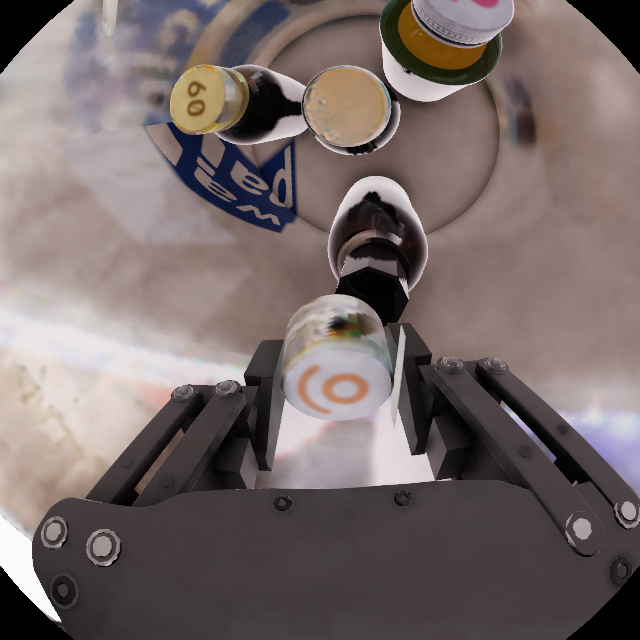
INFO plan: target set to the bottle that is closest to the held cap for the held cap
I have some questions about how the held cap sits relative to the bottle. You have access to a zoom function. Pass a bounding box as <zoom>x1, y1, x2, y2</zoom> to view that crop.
<zoom>240, 210, 450, 420</zoom>
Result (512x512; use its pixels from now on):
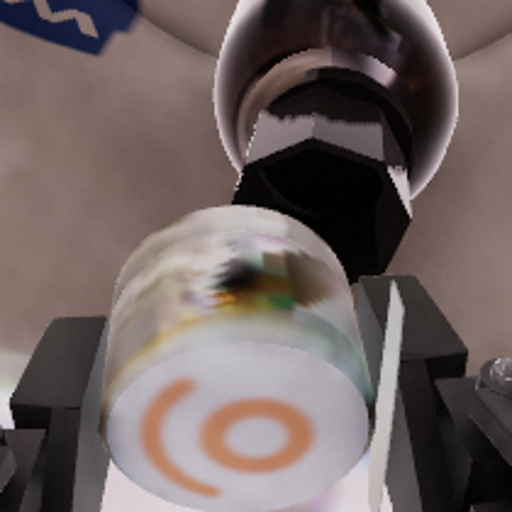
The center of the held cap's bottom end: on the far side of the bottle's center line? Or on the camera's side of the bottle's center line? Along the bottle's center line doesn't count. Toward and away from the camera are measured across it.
far side
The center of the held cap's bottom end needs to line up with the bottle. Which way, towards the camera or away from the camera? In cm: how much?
0.57 cm towards
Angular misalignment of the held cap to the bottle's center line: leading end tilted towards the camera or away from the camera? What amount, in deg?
5° away
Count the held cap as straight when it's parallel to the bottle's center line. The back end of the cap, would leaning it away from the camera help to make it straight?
Yes
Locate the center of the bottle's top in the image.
(317, 220)
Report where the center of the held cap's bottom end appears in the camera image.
(232, 314)
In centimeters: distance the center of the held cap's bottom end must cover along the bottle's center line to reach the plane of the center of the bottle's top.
1.59 cm
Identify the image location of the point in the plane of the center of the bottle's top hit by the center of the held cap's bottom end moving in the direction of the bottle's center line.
(250, 241)
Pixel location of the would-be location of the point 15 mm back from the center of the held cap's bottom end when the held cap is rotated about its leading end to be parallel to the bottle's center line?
(211, 403)
